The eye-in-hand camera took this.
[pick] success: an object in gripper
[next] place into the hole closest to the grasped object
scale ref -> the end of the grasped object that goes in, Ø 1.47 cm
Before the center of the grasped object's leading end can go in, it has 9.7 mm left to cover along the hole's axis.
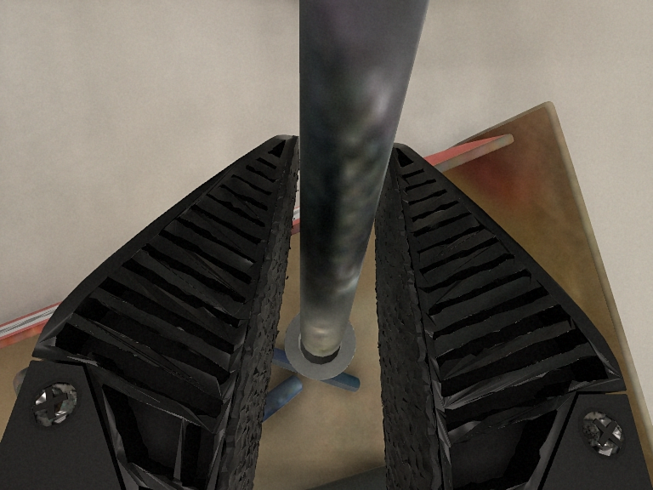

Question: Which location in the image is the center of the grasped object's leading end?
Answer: (321, 338)
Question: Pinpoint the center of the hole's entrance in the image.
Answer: (320, 341)
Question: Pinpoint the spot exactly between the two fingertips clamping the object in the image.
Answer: (339, 149)
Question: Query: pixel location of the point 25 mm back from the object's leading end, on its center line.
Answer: (325, 304)
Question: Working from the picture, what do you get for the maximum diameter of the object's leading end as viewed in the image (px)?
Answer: 40
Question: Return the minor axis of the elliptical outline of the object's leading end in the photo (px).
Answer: 38
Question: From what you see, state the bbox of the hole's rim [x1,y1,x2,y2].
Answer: [298, 319, 342, 364]
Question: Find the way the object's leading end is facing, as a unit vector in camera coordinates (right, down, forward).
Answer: [-0.06, 0.59, 0.81]
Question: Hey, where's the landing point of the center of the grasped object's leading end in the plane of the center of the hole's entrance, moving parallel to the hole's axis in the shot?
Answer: (321, 340)
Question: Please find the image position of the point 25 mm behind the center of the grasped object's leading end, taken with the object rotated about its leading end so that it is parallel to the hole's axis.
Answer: (321, 331)
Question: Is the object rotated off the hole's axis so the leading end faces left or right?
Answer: Left
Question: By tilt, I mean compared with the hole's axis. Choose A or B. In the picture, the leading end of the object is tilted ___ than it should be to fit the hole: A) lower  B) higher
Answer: A
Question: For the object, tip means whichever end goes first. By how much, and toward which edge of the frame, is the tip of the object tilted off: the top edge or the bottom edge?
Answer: 17° toward the bottom edge
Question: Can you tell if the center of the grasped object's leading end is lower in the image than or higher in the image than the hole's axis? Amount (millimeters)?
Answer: 0 mm
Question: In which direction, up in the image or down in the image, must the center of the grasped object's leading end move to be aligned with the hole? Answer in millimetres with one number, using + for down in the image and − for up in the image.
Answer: 0
